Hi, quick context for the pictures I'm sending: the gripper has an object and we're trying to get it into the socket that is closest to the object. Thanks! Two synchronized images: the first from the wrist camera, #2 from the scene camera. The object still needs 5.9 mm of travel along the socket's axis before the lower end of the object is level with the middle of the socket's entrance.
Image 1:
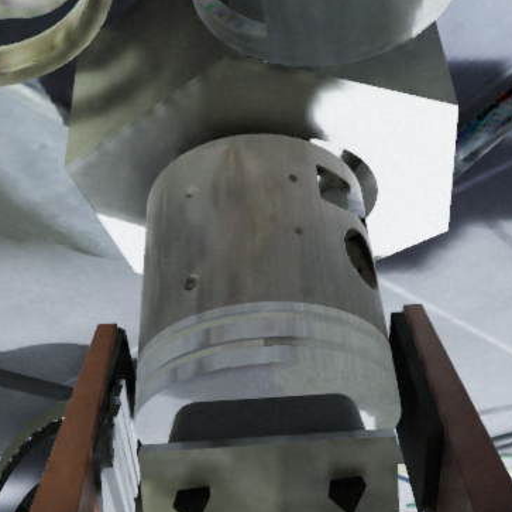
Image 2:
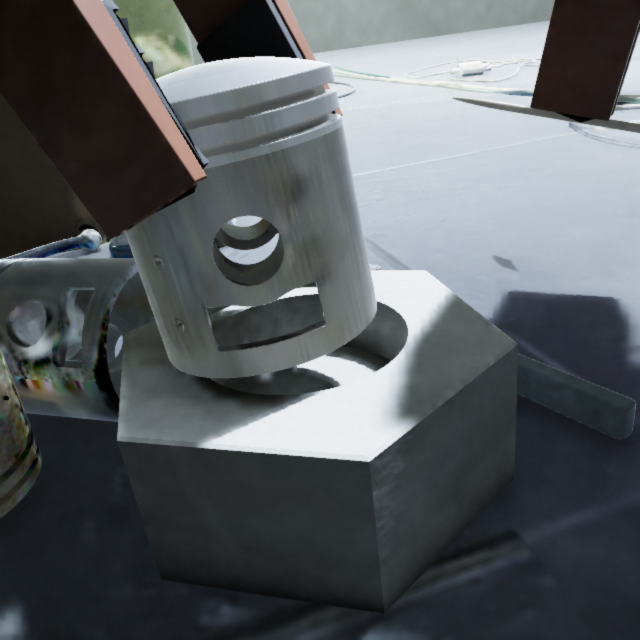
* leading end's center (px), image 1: (255, 210)
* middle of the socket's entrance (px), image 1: (273, 203)
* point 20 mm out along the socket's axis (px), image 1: (277, 266)
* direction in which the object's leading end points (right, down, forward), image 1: [-0.05, -0.78, 0.63]
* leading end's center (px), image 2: (272, 324)
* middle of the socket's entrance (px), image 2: (302, 336)
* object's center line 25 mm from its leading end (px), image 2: (249, 235)
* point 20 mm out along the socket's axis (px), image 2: (292, 269)
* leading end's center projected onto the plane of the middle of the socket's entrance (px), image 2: (275, 343)
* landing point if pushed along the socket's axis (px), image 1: (253, 192)

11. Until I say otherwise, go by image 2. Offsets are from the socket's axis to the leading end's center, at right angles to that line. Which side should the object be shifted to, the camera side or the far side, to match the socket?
The far side, 1.6 mm.

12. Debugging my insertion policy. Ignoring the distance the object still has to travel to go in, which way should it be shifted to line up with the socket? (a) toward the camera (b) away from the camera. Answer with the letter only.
b

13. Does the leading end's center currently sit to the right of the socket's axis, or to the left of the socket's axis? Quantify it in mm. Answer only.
left, 7.5 mm

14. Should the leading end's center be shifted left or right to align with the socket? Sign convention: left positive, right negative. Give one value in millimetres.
-7.5

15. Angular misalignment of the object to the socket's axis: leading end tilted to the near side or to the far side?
near side

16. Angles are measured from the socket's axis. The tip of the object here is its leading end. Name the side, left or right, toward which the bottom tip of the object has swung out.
right
